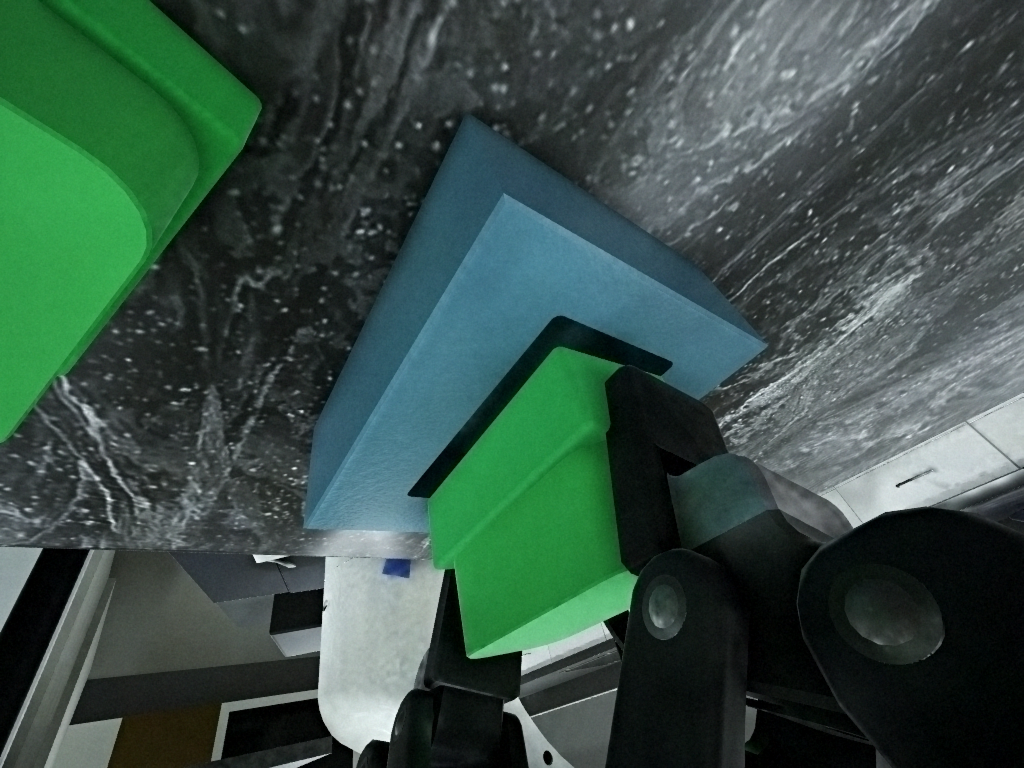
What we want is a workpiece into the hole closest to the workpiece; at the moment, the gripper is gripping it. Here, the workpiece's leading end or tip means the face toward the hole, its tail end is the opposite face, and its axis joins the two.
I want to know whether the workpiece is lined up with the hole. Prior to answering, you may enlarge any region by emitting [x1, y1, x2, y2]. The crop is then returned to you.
[240, 190, 760, 710]
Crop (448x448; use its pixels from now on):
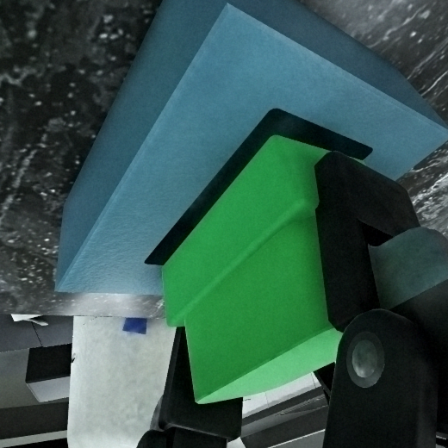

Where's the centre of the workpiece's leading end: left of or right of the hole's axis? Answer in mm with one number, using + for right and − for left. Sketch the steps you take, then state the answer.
Leading end at [252, 220], hole at [248, 211]
Gap along the axis ≈ 0.7 mm
Pushed straight in, it lands at [251, 217]
Its miss has a component of 1.4 px right
Scale that way ≈ 3.47 px/mm
Offset = 1.4 / 3.47 = 0.4 mm
Answer: 0.4

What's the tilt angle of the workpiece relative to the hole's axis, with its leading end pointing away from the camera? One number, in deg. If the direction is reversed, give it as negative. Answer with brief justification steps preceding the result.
If it were straight, the workpiece would be seen about 60° from end-on
It's seen about 61° from end-on
Its tail end leans 61 - 60 = 1° away from the camera, so its leading end points toward the camera
Answer: -1

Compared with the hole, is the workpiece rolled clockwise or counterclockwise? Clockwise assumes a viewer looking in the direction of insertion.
counterclockwise

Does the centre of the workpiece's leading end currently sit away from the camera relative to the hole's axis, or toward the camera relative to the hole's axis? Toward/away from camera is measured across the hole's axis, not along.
away

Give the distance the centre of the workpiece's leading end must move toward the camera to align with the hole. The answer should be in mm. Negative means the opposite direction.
3.8
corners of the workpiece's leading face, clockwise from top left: [272, 132], [365, 160], [240, 271], [159, 268]
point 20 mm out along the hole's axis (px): [267, 277]
